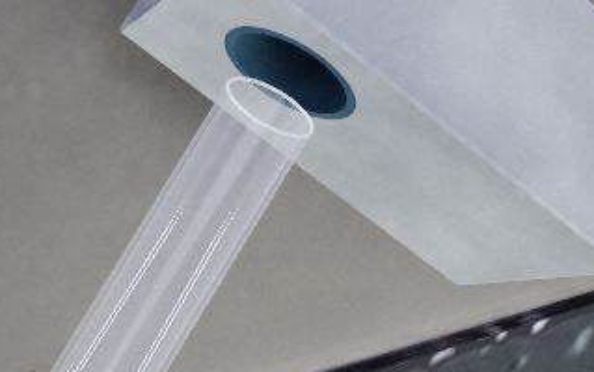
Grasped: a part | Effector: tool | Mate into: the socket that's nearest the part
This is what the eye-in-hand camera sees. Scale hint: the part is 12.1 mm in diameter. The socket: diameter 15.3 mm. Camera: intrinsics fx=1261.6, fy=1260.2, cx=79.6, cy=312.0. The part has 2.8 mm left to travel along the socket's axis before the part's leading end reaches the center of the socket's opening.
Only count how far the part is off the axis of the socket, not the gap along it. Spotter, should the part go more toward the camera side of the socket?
Yes
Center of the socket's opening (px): (289, 74)
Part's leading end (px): (270, 106)
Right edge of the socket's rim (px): (344, 107)
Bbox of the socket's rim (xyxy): [233, 33, 346, 113]
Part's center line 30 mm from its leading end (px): (144, 312)
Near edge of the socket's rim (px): (303, 50)
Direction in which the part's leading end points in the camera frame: [0.52, -0.84, 0.16]
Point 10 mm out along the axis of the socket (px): (247, 142)
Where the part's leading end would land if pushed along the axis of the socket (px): (281, 88)
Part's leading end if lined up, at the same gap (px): (277, 93)
